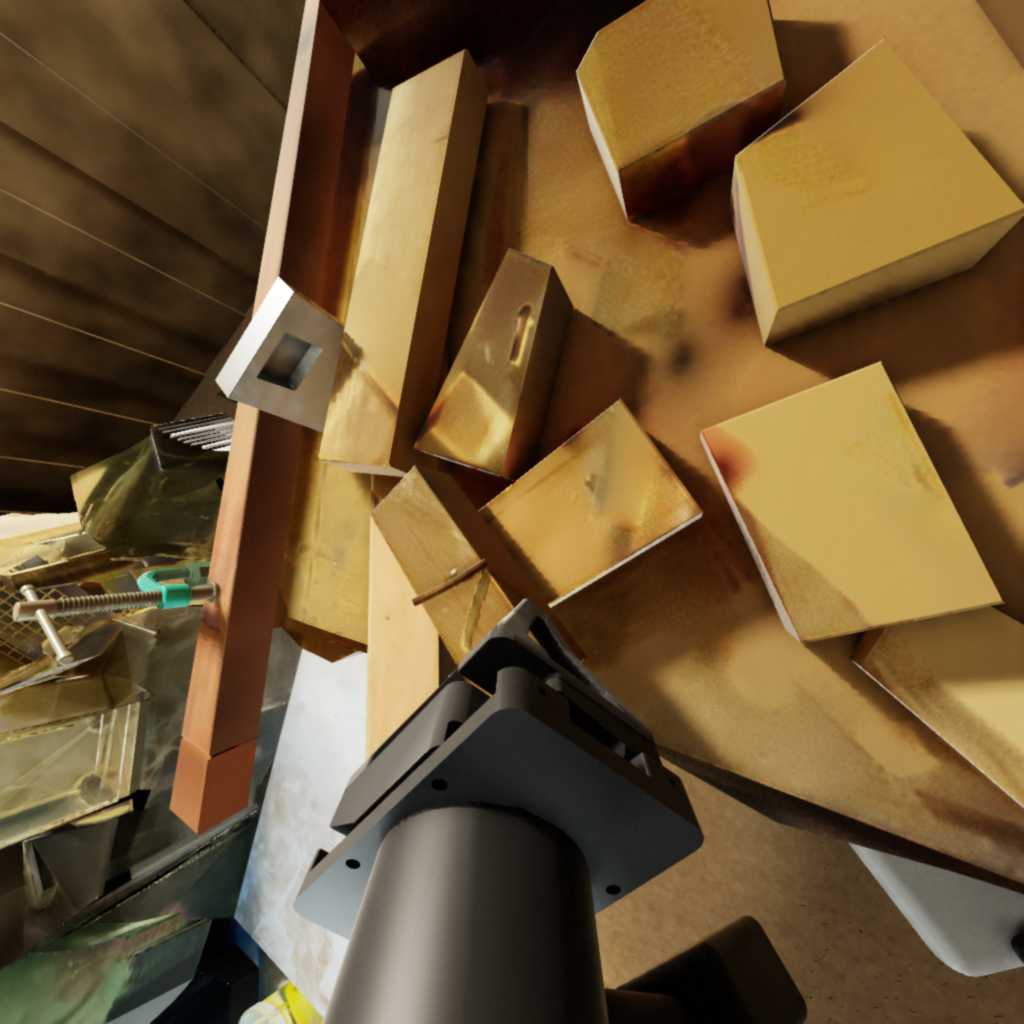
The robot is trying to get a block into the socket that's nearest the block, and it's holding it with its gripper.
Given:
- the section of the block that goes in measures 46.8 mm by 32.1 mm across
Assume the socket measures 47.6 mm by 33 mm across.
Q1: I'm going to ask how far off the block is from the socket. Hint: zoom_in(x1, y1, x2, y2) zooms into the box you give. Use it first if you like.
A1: zoom_in(180, 190, 680, 690)
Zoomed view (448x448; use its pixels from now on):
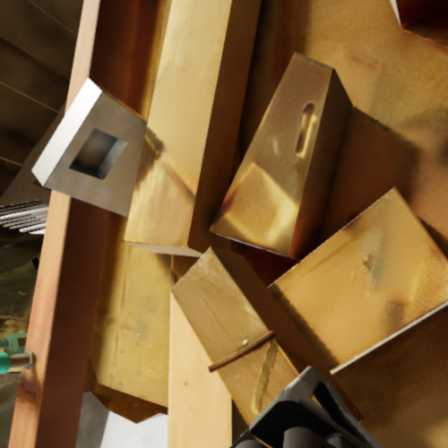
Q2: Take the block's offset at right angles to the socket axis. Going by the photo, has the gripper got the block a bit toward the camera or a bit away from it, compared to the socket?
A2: A bit toward the camera, 9.9 mm.
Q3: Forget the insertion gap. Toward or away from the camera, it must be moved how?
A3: Away from the camera
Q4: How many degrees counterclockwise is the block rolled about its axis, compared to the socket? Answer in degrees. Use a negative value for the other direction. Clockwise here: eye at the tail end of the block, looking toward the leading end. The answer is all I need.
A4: 0
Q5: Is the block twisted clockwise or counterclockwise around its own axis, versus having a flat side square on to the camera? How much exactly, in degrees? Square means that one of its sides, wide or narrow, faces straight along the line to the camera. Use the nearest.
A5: 27° counterclockwise
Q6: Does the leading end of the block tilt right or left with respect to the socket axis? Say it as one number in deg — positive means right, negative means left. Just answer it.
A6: 8
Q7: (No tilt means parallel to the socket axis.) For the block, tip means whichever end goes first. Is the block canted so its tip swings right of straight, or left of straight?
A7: Right
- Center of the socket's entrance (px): (99, 155)
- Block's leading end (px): (207, 271)
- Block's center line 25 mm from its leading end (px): (223, 297)
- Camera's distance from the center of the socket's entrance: 39.0 cm
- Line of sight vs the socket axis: 34°
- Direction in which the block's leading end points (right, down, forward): [-0.55, -0.72, 0.42]
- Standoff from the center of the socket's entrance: 182.1 mm
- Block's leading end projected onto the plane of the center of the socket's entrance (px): (94, 145)
